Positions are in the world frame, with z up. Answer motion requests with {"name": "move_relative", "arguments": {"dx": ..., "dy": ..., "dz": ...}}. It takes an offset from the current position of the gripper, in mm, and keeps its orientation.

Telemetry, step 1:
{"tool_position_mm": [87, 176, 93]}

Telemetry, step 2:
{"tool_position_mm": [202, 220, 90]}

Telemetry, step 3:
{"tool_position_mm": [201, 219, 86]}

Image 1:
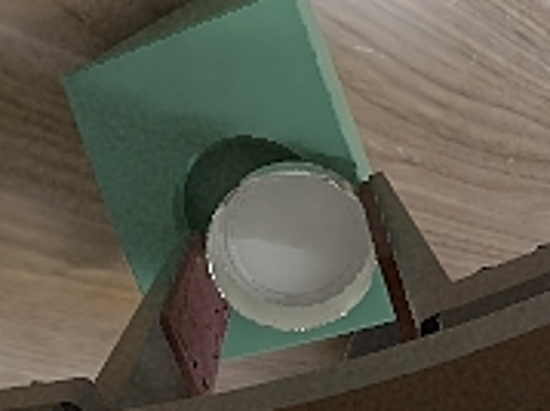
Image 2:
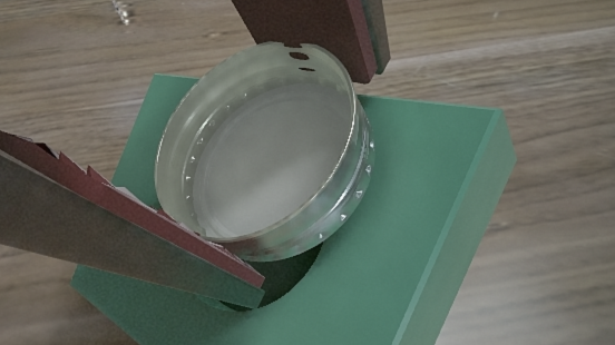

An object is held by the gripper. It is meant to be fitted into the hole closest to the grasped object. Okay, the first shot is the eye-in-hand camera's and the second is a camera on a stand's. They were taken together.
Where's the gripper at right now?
[201, 219, 86]

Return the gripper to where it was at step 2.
{"name": "move_relative", "arguments": {"dx": 1, "dy": 1, "dz": 4}}

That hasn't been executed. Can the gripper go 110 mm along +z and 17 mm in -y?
{"name": "move_relative", "arguments": {"dx": 0, "dy": -17, "dz": 110}}
